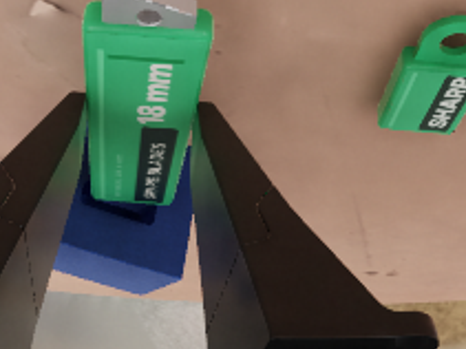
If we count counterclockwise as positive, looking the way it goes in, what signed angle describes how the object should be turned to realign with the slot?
-6.4°
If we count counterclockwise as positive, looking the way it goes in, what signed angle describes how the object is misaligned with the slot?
6.4°
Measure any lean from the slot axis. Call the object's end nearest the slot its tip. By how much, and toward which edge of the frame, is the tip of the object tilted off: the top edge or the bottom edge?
3.4° toward the bottom edge
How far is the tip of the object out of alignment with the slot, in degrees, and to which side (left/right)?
20.1 degrees, right
